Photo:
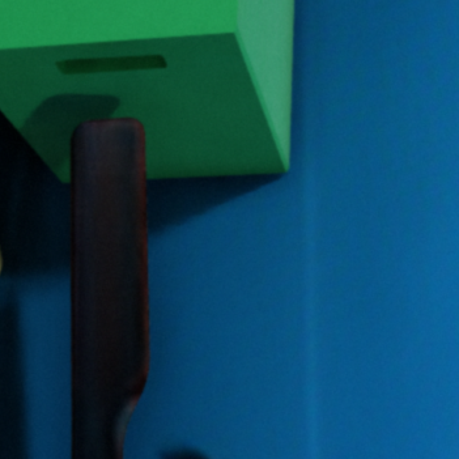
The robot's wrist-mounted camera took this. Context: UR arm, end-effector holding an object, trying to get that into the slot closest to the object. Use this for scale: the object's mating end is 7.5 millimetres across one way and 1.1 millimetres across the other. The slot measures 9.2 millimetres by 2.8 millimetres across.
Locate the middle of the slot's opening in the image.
(110, 64)
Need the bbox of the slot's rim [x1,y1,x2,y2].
[54, 54, 166, 74]
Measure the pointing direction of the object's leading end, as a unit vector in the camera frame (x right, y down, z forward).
[0.04, -1.00, 0.06]
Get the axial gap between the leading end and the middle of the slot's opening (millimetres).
4 mm
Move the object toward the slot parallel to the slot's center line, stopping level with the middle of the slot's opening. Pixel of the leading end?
(112, 75)
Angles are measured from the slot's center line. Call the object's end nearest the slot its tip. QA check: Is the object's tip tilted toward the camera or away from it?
The tip is tilted 3° toward the camera.
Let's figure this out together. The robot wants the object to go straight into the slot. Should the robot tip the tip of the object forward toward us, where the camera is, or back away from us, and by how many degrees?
Back away from us, 3 degrees.
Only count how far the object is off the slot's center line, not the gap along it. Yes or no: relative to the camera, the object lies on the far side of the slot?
Yes
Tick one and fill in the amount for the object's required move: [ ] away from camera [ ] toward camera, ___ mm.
Toward camera, 2 mm
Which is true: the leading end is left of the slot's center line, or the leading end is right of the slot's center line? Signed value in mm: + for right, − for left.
0
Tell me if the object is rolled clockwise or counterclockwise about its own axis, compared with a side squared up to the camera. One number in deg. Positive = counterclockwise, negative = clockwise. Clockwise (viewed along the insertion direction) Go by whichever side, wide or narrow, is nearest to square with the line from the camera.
-16
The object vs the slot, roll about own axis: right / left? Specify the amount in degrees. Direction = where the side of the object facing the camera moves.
Right, 31°
